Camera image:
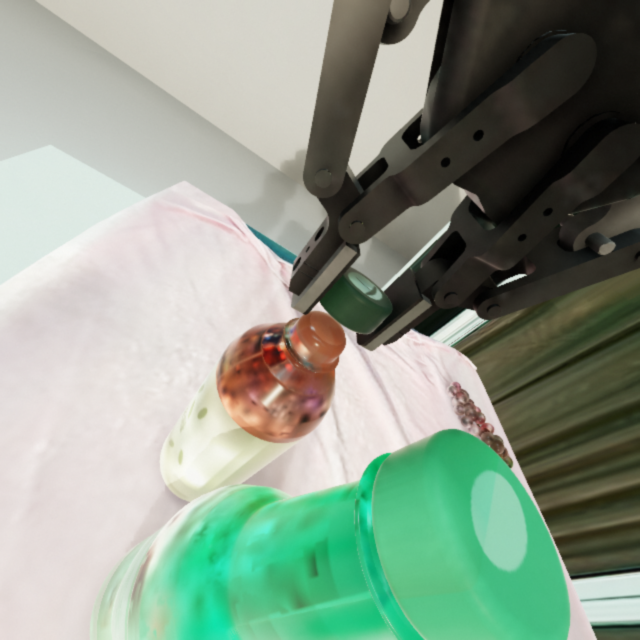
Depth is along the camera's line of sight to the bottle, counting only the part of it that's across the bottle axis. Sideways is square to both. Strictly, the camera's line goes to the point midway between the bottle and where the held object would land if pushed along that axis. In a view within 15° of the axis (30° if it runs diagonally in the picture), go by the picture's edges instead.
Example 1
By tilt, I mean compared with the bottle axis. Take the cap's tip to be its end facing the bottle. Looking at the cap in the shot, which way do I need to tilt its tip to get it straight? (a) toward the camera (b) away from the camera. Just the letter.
b
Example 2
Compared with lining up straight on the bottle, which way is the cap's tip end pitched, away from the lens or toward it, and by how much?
Toward the lens, 7.7°
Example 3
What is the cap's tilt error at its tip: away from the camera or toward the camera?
The tip is off by 7.7° toward the camera.
